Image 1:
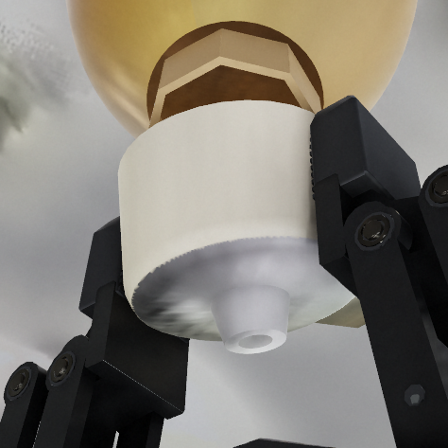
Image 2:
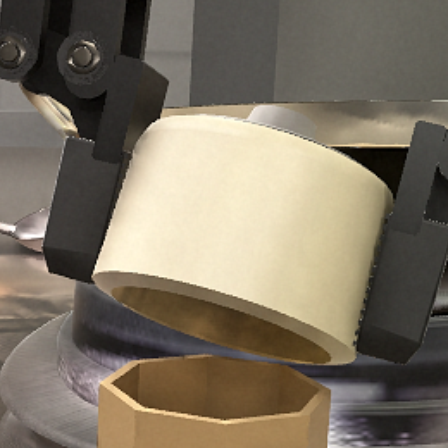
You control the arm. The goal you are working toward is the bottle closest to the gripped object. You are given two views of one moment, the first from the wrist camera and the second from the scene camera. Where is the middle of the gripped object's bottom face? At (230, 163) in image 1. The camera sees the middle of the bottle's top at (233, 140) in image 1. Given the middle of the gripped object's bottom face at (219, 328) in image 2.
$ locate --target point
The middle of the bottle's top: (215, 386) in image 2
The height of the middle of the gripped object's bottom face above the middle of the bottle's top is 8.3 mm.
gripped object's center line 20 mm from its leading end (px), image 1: (244, 273)
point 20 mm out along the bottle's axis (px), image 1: (230, 202)
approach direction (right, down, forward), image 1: [0.05, -0.45, 0.89]
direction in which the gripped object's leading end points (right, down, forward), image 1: [-0.09, -0.80, 0.60]
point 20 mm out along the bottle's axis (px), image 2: (223, 242)
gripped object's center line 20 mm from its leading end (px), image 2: (262, 190)
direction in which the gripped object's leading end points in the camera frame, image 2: [-0.30, 0.94, -0.17]
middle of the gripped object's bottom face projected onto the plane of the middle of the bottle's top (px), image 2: (216, 386)
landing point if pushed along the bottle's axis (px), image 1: (231, 139)
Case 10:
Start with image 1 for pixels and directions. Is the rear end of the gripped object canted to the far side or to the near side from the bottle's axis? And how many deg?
26 deg to the far side
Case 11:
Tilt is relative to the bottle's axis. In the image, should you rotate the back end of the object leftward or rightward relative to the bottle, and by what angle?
Leftward, 8°
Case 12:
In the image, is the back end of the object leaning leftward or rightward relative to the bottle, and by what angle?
Rightward, 8°
